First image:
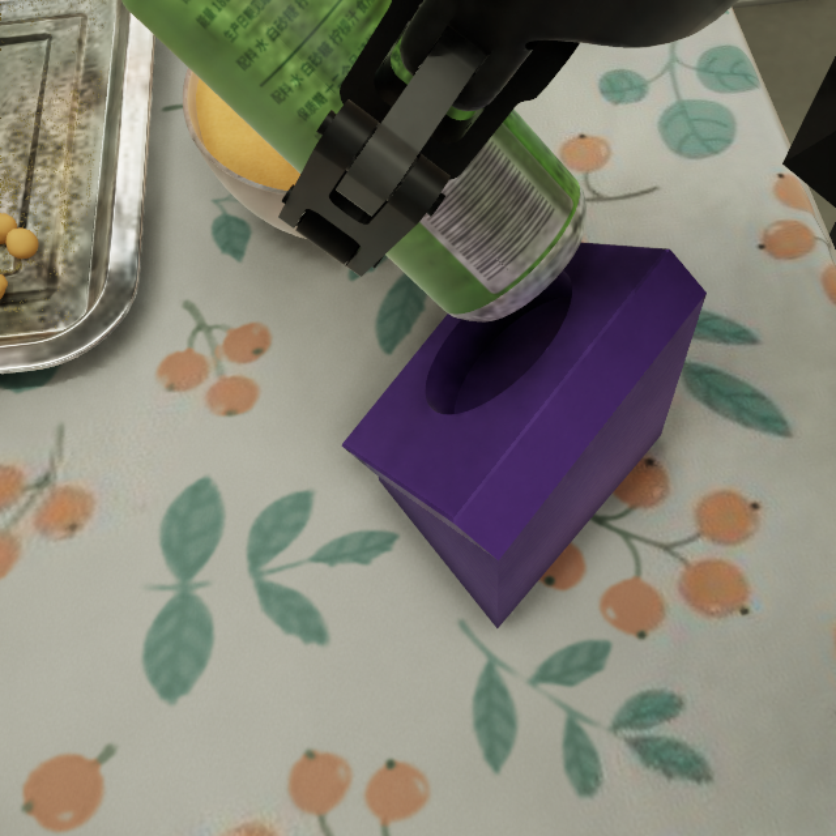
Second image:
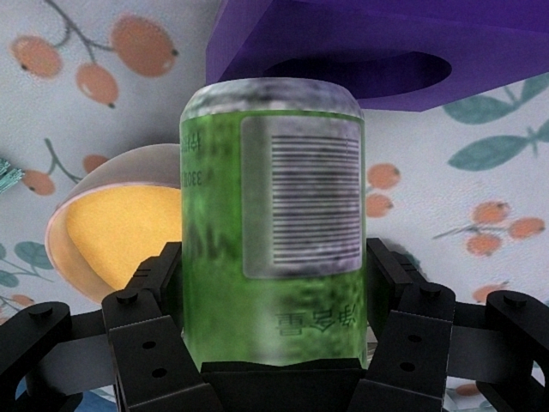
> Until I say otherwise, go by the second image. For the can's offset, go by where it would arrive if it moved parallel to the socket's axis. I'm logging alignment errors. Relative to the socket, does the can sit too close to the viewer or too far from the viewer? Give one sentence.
It sits too close to the viewer.
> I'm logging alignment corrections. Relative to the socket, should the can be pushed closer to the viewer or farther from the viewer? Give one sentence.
It should be pushed farther from the viewer.
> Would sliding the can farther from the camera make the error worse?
No
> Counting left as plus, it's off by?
25.6 mm
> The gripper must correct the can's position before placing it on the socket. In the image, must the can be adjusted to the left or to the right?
To the right
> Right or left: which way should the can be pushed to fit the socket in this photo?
It should be pushed to the right.
